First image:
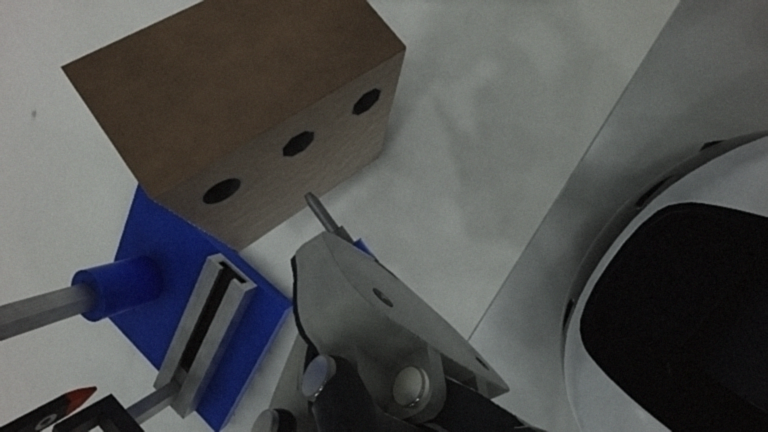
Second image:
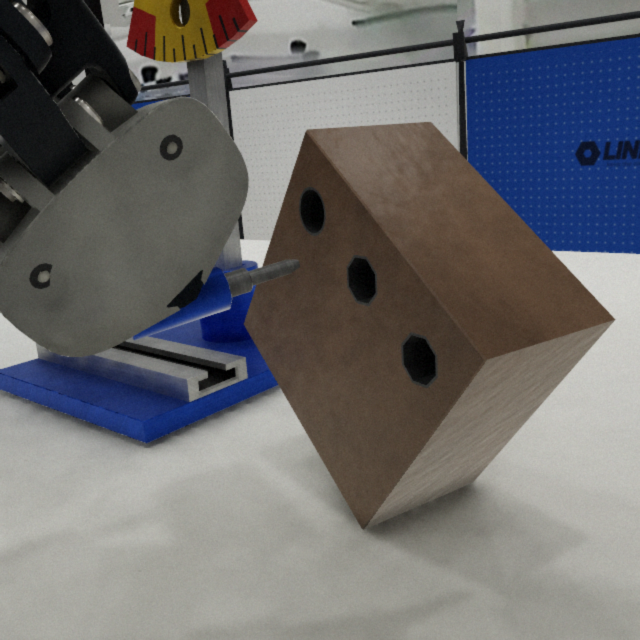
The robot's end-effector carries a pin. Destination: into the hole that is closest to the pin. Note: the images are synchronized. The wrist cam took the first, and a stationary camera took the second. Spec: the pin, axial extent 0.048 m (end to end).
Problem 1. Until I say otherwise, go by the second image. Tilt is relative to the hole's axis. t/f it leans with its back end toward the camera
false

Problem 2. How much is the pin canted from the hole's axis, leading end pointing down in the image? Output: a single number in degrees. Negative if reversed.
-7

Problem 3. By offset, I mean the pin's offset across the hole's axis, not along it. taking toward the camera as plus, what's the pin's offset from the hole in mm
-3.5 mm

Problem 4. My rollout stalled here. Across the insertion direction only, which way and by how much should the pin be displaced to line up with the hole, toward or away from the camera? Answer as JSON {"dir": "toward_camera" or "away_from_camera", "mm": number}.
{"dir": "toward_camera", "mm": 3.5}

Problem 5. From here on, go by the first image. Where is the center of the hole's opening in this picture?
(298,144)

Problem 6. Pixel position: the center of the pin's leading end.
(307,193)

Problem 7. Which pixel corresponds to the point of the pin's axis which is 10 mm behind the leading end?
(325,218)

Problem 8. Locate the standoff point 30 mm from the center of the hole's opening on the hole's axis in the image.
(350,211)

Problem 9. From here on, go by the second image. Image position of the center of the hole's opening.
(361,280)

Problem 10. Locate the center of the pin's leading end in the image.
(297,263)

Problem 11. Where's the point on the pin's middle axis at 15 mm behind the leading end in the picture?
(247,279)

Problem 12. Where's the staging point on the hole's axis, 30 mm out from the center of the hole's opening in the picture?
(268,299)

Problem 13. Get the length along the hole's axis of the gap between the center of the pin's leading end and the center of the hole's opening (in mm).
17.3

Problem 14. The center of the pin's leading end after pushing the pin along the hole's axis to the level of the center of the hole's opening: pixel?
(349,254)

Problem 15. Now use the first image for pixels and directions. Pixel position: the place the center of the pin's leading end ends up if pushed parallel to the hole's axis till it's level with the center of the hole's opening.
(277,153)
